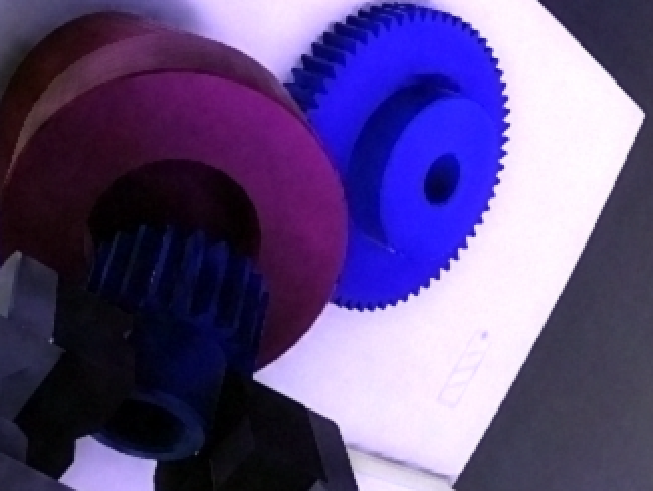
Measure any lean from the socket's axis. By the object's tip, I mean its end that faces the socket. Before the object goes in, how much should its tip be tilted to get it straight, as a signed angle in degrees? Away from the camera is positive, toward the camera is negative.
+26°

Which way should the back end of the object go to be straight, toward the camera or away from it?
Toward the camera, by 26°.

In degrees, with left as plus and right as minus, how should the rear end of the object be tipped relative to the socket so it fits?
-18°
